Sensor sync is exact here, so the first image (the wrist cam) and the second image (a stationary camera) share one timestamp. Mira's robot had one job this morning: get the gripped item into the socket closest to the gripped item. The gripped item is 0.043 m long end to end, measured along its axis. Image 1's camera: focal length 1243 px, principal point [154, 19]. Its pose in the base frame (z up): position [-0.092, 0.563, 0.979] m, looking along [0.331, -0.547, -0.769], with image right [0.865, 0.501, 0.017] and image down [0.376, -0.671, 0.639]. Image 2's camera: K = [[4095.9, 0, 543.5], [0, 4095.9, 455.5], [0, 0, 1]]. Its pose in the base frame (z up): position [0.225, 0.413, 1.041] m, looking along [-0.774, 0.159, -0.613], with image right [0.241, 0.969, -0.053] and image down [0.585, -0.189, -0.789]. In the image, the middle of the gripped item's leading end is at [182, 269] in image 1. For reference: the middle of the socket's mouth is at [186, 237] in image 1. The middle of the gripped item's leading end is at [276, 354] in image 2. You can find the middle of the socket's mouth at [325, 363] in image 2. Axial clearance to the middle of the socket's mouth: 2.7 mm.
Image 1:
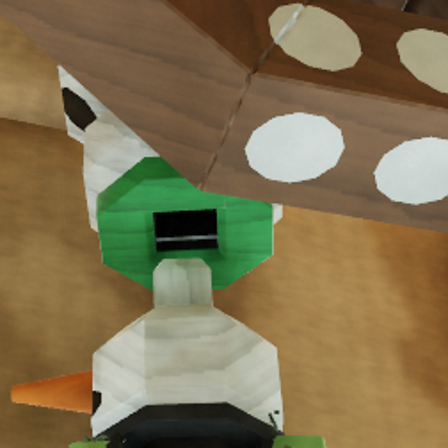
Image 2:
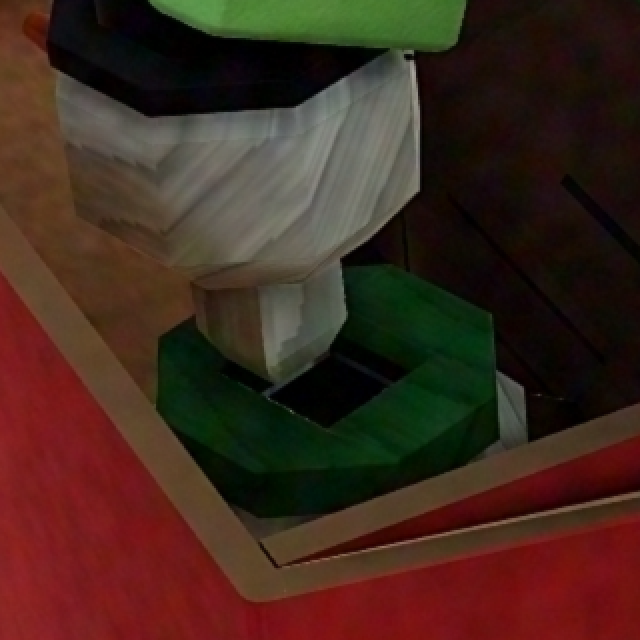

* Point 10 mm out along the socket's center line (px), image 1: [188, 293]
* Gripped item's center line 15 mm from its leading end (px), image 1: [185, 359]
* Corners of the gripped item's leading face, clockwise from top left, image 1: [158, 255], [205, 253], [205, 283], [159, 284]
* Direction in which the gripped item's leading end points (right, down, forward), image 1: [-0.01, -0.65, 0.76]
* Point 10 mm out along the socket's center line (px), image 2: [313, 252]
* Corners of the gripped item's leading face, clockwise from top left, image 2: [212, 359], [278, 316], [341, 350], [274, 394]
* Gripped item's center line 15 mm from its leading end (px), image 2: [253, 185]
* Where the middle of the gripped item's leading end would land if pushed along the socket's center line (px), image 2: [280, 383]
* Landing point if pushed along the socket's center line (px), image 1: [181, 254]
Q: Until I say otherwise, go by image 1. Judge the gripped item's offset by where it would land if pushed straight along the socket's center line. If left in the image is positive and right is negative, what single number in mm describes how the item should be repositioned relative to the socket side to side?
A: -0.8 mm
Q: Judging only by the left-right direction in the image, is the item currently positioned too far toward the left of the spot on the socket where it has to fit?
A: Yes
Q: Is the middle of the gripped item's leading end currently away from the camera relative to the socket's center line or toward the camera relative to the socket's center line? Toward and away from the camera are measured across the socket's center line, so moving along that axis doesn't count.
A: Away
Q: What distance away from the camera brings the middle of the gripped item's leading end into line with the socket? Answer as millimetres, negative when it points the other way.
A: -3.8
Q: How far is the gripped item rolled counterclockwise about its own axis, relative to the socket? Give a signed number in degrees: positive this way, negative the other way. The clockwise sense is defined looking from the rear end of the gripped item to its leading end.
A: -1
